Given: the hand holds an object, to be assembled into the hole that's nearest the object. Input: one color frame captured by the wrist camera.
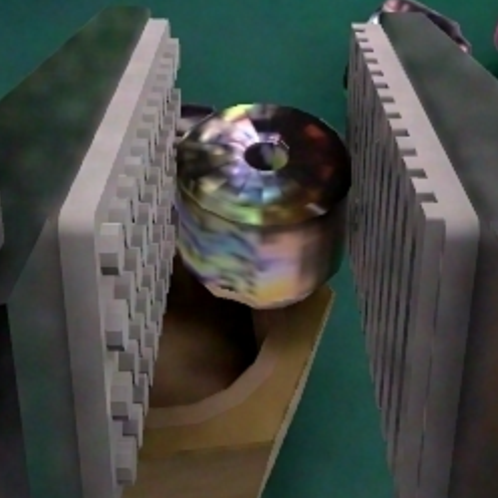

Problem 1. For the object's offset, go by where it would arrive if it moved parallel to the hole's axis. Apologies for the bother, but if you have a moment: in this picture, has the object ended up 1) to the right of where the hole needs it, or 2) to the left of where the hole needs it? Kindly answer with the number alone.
1
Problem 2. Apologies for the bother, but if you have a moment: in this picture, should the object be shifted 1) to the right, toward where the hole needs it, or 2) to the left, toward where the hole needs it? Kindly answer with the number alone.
2
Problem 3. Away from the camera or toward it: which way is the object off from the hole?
away
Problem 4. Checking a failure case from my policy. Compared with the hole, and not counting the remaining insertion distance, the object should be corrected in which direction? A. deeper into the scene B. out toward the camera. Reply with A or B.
B
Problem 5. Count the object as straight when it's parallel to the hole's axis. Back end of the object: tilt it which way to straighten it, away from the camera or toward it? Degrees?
Toward the camera, 12°
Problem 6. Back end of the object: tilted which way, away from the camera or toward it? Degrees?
Away from the camera, 12°
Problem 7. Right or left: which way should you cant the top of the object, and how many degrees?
Right, 4 degrees
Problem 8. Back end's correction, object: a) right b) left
a
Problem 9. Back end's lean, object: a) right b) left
b
